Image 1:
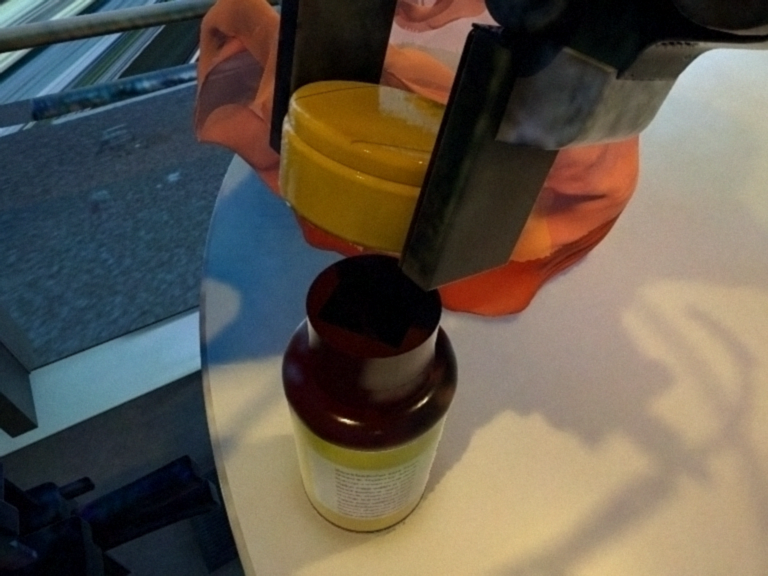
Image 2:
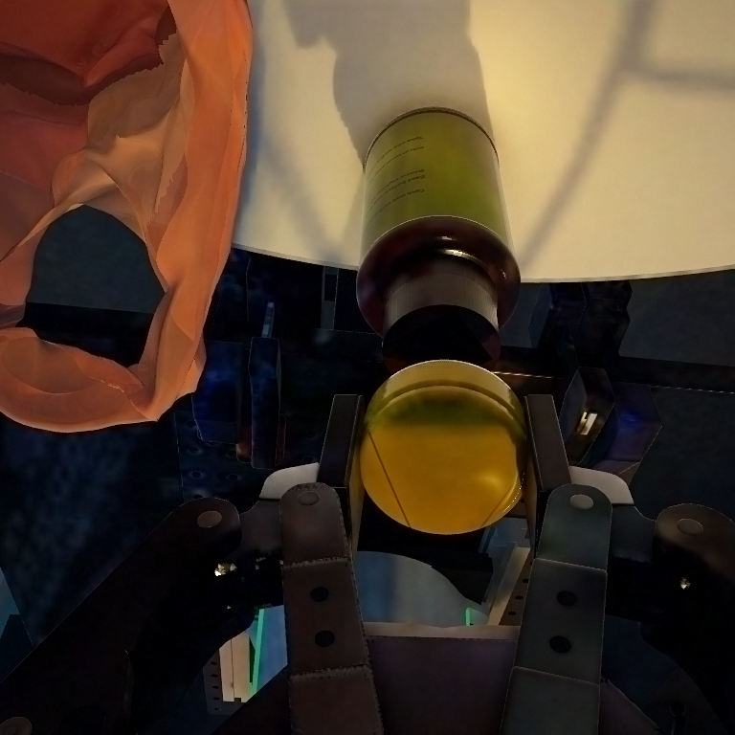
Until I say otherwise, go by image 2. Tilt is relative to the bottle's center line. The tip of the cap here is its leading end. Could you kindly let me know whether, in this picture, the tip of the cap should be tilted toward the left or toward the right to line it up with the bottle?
The tip should be tilted toward the left.
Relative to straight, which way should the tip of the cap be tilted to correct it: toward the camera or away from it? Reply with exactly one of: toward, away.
toward
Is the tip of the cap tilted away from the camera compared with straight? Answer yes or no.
yes
